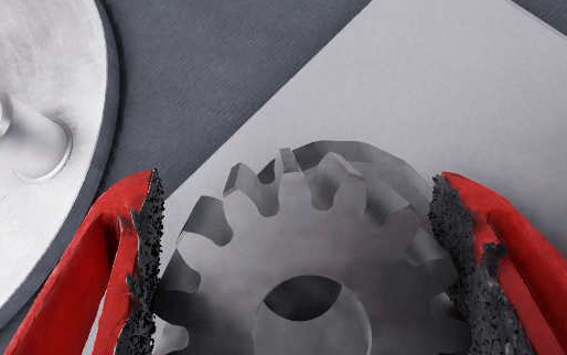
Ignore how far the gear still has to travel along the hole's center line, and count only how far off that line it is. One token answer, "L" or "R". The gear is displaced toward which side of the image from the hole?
L

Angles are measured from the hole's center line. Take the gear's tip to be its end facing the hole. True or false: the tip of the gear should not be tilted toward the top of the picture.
True

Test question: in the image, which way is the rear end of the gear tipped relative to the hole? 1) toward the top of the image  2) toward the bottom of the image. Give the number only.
2

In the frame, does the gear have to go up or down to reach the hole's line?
It has to go up in the frame.

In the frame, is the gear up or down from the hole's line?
It's down from the line in the frame.

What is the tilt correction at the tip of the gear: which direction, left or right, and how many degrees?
Right, 13°
